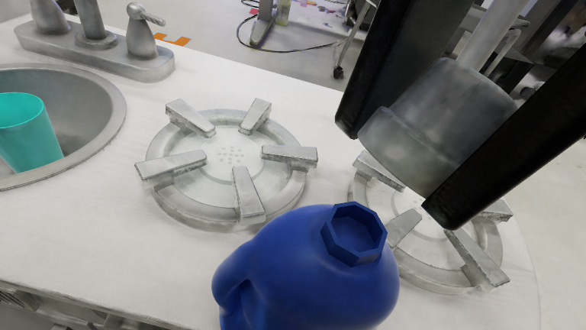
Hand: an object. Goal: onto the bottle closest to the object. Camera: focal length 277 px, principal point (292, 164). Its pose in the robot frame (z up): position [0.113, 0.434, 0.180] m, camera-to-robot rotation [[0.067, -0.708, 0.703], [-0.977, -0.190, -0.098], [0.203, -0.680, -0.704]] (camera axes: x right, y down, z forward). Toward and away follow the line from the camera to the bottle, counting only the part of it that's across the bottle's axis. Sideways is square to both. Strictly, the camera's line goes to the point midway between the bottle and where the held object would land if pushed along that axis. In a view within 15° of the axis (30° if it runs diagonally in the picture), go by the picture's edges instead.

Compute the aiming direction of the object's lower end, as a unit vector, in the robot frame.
[-0.29, 0.36, -0.89]

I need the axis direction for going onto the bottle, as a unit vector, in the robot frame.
[0.00, 0.00, -1.00]

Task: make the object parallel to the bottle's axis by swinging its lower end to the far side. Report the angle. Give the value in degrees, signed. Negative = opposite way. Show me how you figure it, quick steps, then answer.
If it were straight, the object would be seen about 54° from end-on
It's seen about 80° from end-on
Its tail end leans 80 - 54 = 26° to the far side, so its lower end points to the near side
Answer: 26

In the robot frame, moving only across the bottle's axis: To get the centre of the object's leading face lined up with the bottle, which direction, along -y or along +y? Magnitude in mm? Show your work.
Move right ≈ 0.4 mm, along [-0.54, -0.84, 0.00]
Move to the far side ≈ 0.0 mm, along [0.84, -0.54, 0.00]
y: 0.4 × -0.84 + 0.0 × -0.54 = -0.3 mm
Answer: 0.3 mm -y

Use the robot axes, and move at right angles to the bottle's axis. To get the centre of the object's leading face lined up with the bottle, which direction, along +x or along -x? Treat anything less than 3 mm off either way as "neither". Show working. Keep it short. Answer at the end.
Move right ≈ 0.4 mm, along [-0.54, -0.84, 0.00]
Move to the far side ≈ 0.0 mm, along [0.84, -0.54, 0.00]
x: 0.4 × -0.54 + 0.0 × 0.84 = -0.2 mm
Answer: neither

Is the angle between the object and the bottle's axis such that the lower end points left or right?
Left

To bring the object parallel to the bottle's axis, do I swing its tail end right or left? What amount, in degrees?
9° left

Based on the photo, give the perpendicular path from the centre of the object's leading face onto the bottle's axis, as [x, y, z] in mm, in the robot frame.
[-0.2, -0.3, 0.0]
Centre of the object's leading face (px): (396, 167)
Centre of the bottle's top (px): (357, 226)
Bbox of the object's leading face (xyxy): [355, 134, 440, 205]
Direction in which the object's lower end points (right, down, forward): [-0.55, 0.74, 0.39]
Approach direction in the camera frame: [-0.20, 0.68, 0.70]

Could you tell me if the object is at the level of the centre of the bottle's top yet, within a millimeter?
No
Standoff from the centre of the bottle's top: 26.6 mm
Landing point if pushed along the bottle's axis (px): (356, 225)
